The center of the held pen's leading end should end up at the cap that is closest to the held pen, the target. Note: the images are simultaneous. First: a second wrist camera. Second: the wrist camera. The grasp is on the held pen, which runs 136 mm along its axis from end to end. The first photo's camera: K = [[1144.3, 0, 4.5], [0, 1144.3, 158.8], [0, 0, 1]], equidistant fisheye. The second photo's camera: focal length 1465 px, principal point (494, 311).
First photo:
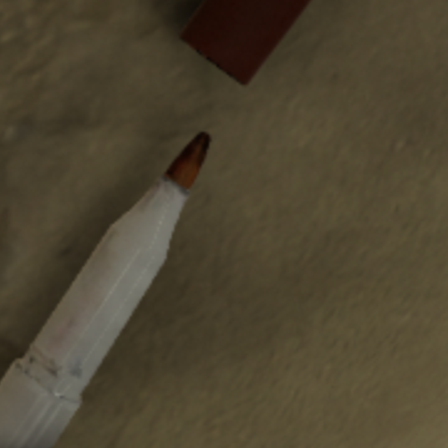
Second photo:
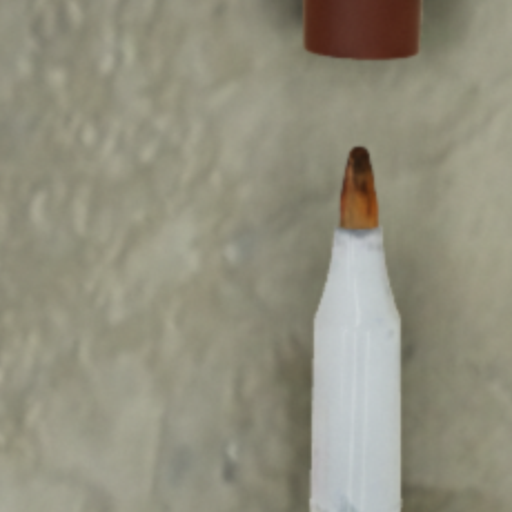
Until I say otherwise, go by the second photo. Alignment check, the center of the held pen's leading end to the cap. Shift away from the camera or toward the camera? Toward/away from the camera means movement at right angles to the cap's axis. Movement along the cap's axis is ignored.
away
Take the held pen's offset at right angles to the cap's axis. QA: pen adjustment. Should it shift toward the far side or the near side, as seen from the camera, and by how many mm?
Far side, 7.3 mm
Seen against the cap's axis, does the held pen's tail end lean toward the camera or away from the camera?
toward
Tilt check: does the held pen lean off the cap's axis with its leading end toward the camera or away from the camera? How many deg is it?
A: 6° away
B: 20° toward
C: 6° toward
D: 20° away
A
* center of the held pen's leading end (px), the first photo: (207, 132)
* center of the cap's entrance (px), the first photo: (212, 61)
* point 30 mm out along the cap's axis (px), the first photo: (72, 248)
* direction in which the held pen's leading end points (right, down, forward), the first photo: [0.53, -0.85, -0.07]
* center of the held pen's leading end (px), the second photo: (358, 146)
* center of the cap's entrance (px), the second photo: (361, 50)
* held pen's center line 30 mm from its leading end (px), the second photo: (356, 464)
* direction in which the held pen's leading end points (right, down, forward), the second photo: [0.03, -0.97, -0.22]
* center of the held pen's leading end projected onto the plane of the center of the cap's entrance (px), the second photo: (360, 63)
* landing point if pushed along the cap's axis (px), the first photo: (243, 84)
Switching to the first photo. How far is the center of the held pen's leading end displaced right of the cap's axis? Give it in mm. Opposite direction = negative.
4.8
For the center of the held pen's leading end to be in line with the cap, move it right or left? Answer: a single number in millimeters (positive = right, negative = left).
-4.8
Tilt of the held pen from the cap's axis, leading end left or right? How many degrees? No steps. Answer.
left, 5°
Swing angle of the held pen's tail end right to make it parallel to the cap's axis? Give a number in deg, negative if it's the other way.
-5
